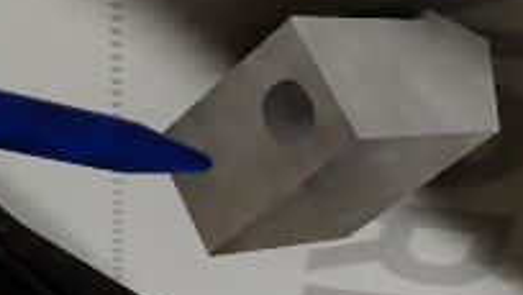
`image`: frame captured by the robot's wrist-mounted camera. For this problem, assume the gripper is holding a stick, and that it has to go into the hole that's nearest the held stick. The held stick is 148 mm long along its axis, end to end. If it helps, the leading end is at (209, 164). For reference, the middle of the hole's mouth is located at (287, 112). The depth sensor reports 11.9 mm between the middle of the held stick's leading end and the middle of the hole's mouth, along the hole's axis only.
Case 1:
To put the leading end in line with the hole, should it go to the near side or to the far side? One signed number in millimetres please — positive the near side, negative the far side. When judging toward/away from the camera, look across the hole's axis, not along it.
2.8
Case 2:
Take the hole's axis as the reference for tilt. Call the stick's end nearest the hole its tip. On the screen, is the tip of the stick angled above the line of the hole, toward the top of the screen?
No
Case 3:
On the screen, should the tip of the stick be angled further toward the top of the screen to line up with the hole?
Yes
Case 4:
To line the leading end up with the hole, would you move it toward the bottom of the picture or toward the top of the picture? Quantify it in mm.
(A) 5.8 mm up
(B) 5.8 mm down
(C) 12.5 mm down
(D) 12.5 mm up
A
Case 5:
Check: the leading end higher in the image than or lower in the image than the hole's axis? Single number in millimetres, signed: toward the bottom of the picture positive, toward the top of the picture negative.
5.8
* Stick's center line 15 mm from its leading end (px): (112, 143)
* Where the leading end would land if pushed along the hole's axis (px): (274, 159)
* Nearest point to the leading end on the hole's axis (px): (223, 115)
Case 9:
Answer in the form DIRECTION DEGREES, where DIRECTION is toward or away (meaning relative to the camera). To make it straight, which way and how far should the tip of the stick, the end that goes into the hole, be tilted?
away 5
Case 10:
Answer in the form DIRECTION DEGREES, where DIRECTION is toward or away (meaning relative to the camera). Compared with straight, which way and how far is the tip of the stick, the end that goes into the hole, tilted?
toward 5
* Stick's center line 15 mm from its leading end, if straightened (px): (119, 171)
